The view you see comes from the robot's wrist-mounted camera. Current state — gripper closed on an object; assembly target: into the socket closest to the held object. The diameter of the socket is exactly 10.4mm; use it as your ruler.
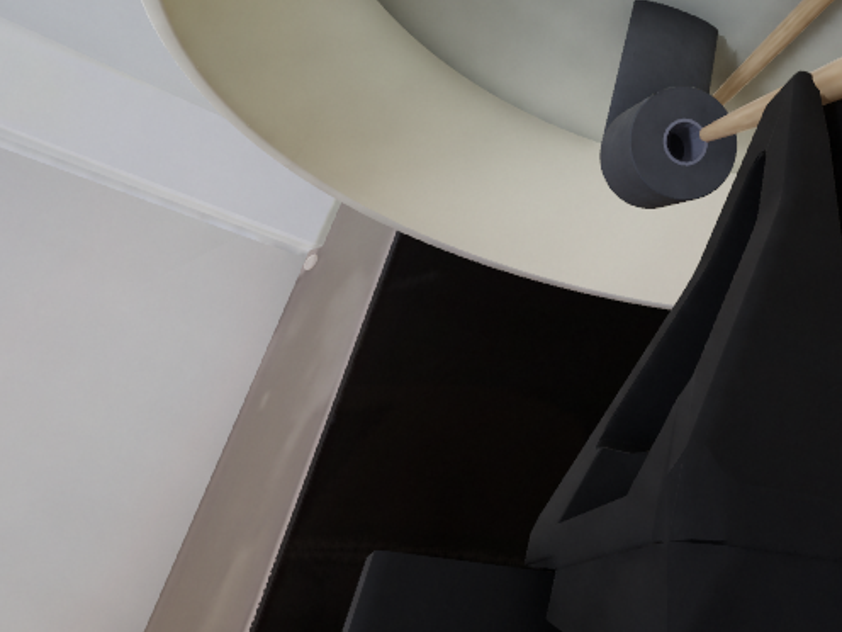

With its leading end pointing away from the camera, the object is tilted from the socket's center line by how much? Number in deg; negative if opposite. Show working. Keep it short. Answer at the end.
If it were straight, the object would be seen about 23° from end-on
It's seen about 19° from end-on
Its back end leans 23 - 19 = 4° toward the camera, so its leading end points away from the camera
Final answer: +4
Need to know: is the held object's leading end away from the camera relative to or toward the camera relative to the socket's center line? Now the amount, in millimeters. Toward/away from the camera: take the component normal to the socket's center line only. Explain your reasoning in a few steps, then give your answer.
Leading end at (704, 135), socket at (685, 141)
Gap along the axis ≈ 12.5 mm
Pushed straight in, it lands at (686, 142)
Its miss has a component of 1.0 px away from the camera
Scale that way ≈ 3.63 px/mm
Offset = 1.0 / 3.63 = 0.3 mm
Final answer: away, 0.3 mm
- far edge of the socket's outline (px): (703, 134)
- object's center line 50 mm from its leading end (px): (783, 102)
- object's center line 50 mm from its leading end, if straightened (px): (800, 96)
